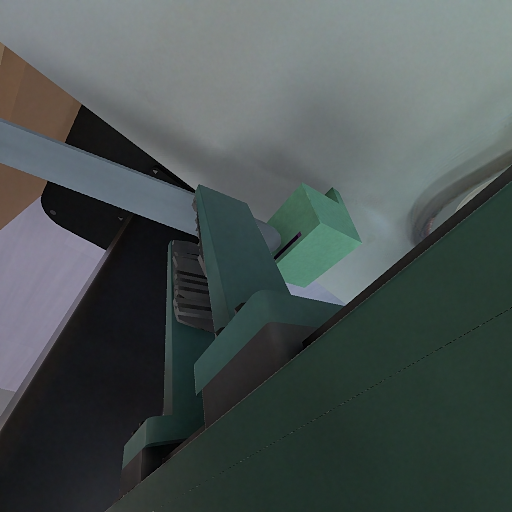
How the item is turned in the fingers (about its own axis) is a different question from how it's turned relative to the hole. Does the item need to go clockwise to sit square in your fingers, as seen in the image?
No
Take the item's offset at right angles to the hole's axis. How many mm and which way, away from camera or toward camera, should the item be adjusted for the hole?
5.6 mm toward the camera.
